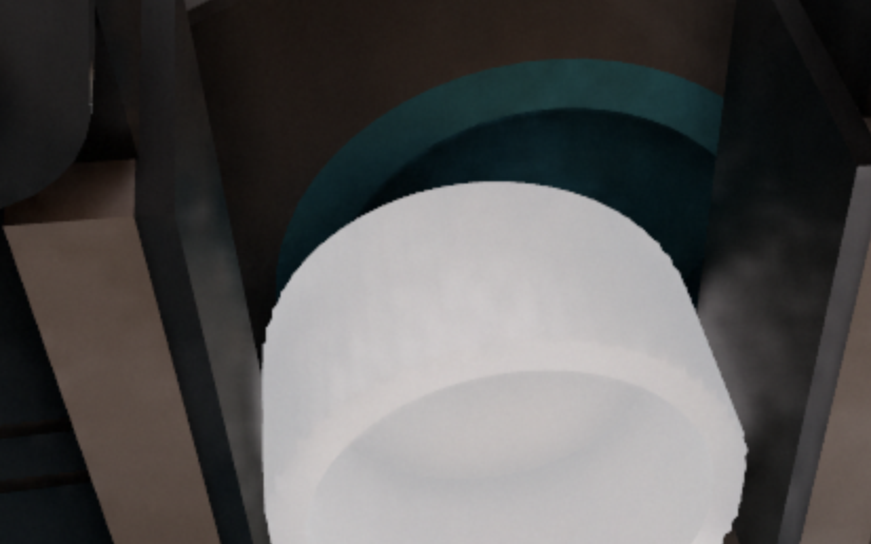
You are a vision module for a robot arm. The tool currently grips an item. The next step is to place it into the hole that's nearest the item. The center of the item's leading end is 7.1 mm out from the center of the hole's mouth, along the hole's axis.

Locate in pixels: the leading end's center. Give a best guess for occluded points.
[483, 339]

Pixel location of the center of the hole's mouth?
[556, 287]

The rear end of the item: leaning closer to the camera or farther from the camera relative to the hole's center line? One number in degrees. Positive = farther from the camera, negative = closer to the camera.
-1

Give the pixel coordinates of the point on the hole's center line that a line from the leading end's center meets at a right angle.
[572, 348]

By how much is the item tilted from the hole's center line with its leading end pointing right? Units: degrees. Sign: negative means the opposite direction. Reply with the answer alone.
0

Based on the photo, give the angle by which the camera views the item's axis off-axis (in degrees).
43°

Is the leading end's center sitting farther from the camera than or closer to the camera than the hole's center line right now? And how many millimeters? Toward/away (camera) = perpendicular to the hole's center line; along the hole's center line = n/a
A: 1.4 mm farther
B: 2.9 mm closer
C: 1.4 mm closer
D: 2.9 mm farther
B

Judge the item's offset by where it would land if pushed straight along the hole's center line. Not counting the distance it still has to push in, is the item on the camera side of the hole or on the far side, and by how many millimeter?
On the camera side, 2.9 mm.

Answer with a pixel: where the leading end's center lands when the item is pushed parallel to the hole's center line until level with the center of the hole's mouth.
[470, 276]

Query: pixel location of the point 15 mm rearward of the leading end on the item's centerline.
[513, 488]

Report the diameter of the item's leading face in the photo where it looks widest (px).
423 px

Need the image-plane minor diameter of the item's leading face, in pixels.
305 px

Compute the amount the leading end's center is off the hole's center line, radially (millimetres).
6.8 mm
